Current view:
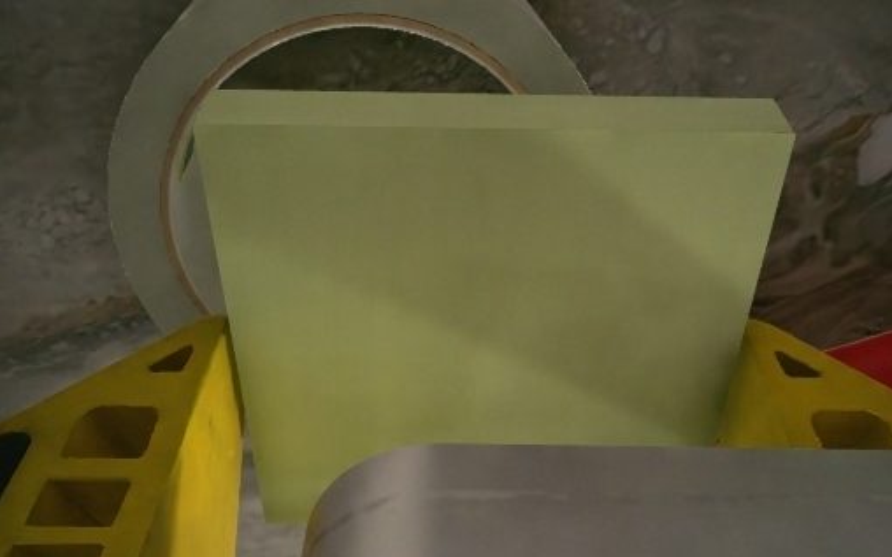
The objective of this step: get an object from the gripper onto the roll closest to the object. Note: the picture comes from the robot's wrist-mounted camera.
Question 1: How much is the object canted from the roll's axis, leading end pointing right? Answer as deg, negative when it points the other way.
6
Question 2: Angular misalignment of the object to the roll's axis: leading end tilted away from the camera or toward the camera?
Toward
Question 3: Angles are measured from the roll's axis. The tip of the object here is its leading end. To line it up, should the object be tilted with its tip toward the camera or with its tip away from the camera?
Tilt it 7° with its tip away from the camera.
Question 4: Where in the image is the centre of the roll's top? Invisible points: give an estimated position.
(369, 223)
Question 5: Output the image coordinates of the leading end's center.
(486, 315)
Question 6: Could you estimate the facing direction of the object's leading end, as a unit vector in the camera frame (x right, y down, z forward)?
[-0.01, -0.63, 0.77]
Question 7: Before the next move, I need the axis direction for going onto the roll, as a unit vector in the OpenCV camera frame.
[-0.10, -0.52, 0.85]
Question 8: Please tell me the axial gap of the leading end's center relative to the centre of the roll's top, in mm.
41.1
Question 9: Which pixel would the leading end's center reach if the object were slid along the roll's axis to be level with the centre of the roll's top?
(463, 214)
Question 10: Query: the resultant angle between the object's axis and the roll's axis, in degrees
9
